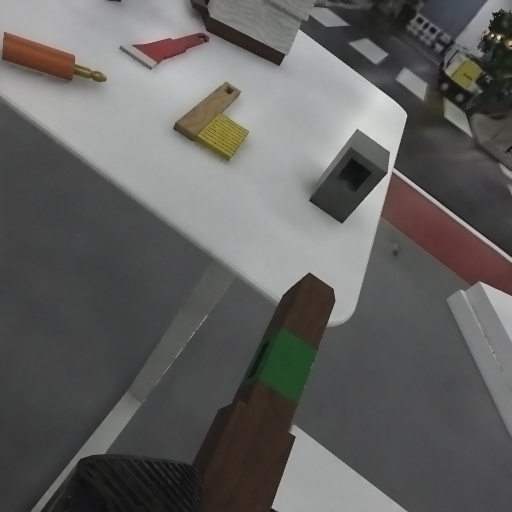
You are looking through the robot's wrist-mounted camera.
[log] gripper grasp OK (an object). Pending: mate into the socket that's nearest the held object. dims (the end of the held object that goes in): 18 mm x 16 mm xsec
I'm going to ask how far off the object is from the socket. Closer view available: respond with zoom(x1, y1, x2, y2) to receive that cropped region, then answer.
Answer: zoom(190, 140, 500, 450)
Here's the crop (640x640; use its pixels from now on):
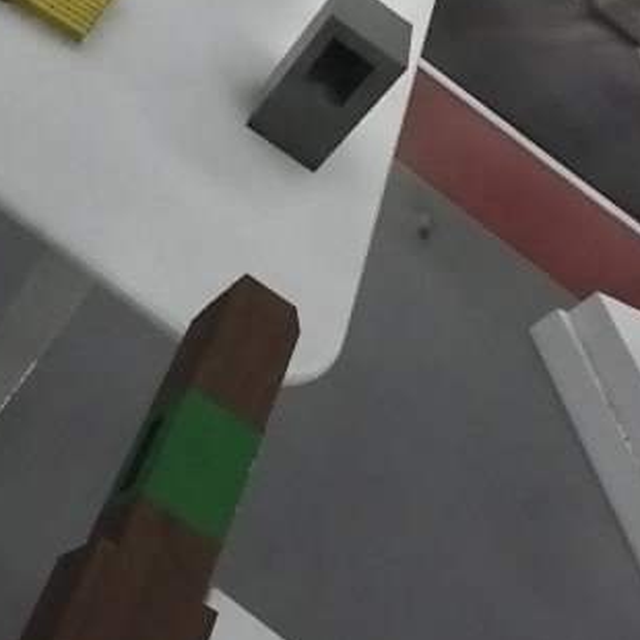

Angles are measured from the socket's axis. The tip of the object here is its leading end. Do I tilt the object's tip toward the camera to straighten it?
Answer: No.

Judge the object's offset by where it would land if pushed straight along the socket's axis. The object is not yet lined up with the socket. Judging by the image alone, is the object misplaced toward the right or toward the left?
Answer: Toward the left

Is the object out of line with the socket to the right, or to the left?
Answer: left

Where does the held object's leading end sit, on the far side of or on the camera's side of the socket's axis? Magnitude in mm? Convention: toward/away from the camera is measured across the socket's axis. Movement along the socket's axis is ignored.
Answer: camera's side, 0.6 mm

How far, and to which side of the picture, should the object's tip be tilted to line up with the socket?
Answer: 4° to the left
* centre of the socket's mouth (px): (336, 74)
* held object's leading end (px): (253, 303)
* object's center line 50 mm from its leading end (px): (160, 524)
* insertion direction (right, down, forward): [0.31, -0.54, 0.79]
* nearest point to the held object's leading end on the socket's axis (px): (266, 310)
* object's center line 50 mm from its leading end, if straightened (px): (191, 496)
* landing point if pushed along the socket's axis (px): (328, 70)
